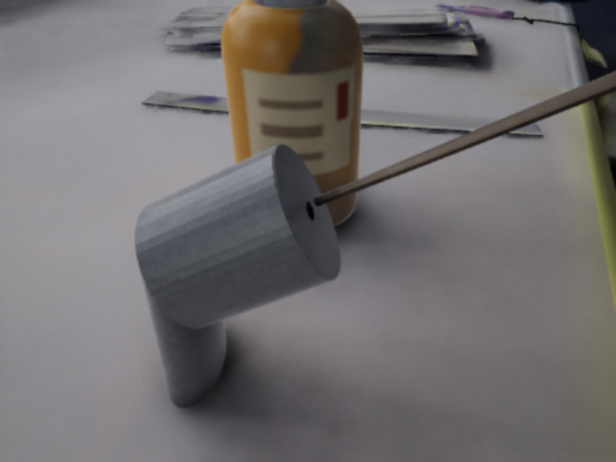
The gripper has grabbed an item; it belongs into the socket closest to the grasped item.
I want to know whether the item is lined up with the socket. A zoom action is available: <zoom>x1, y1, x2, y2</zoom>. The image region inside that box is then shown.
<zoom>290, 120, 420, 250</zoom>
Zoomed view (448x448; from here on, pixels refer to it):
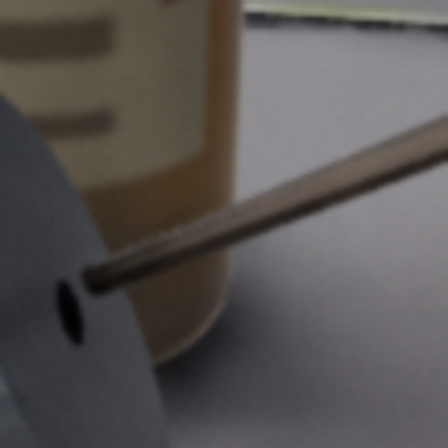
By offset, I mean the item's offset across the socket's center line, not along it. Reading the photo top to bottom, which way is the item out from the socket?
Toward the top
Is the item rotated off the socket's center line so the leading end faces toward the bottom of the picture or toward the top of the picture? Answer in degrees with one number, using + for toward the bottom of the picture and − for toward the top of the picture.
0
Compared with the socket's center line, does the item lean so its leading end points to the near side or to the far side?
far side
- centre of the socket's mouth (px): [70, 312]
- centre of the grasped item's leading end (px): [89, 283]
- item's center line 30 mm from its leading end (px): [402, 155]
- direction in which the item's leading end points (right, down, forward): [-0.84, 0.32, 0.44]
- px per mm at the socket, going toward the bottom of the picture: 11.4
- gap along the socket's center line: 2.1 mm
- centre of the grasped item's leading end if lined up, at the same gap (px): [91, 303]
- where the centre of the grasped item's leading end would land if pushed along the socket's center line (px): [68, 291]
